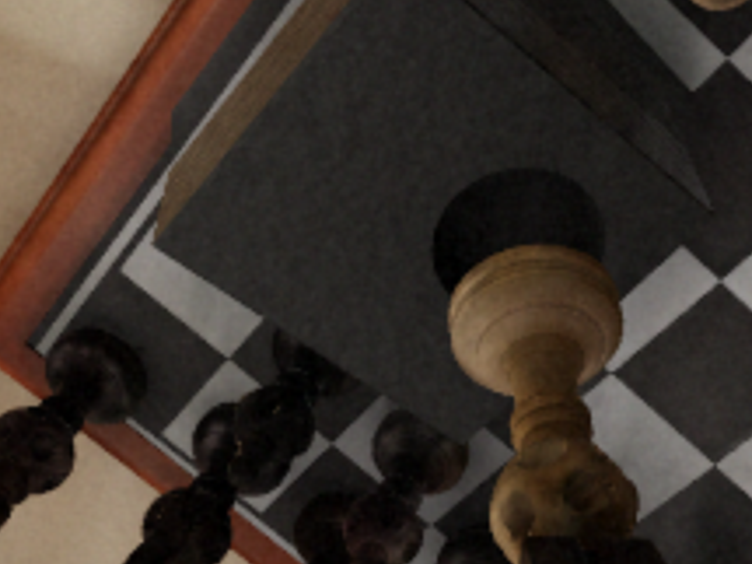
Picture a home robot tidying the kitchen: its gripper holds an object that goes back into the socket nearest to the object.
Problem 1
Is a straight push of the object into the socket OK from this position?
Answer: Not yet. Swing the object's back end 3° right and 9° to the near side, pivoting on its leading end. Move the object 10.2 mm to the far side. Then slide it straight in.
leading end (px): [533, 307]
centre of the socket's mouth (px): [518, 247]
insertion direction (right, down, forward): [-0.06, -0.64, 0.77]
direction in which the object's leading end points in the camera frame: [-0.04, -0.75, 0.66]
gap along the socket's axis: 36.5 mm
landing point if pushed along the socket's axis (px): [510, 201]
